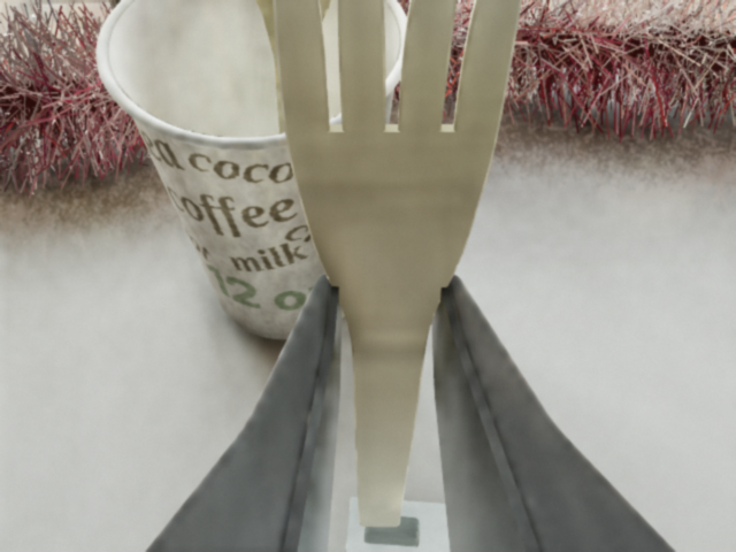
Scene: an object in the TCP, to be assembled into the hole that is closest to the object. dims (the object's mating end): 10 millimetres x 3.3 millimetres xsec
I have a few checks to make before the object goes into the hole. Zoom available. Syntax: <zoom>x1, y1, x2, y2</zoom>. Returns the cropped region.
<zoom>300, 392, 460, 552</zoom>
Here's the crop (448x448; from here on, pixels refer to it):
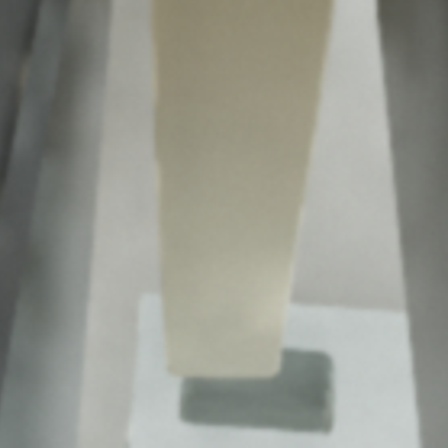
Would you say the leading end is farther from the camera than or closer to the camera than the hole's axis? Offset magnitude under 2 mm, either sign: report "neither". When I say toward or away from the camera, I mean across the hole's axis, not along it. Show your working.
Leading end at (222, 359), hole at (257, 386)
Gap along the axis ≈ 20.3 mm
Pushed straight in, it lands at (219, 432)
Its miss has a component of 48.7 px closer to the camera
Scale that way ≈ 10.75 px/mm
Offset = 48.7 / 10.75 = 4.5 mm
Final answer: closer
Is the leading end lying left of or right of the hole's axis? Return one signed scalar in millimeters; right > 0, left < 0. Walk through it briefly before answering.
Leading end at (222, 359), hole at (257, 386)
Gap along the axis ≈ 20.3 mm
Pushed straight in, it lands at (219, 432)
Its miss has a component of 35.4 px left
Scale that way ≈ 10.62 px/mm
Offset = 35.4 / 10.62 = 3.3 mm
Final answer: -3.3
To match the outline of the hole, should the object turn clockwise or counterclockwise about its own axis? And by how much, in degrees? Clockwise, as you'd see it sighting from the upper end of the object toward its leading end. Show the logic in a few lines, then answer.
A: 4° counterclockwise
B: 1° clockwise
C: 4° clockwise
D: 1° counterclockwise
Across its leading end, its midline runs from (166, 359) to (278, 359)
Matched to the hole, that would run from (166, 355) to (278, 363)
So it's rolled about 4° counterclockwise
Final answer: C
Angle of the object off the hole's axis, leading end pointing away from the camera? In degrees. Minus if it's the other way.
2
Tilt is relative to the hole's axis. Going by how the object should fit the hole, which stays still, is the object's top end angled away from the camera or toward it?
The top end is angled 2 degrees toward the camera.
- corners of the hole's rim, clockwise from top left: (184, 340), (335, 351), (333, 434), (178, 422)
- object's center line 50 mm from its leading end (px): (231, 127)
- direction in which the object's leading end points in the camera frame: [0.00, 0.58, 0.82]
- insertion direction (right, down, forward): [0.00, 0.61, 0.80]
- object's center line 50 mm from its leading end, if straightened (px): (233, 104)
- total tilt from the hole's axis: 2°
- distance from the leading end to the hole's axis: 5.6 mm
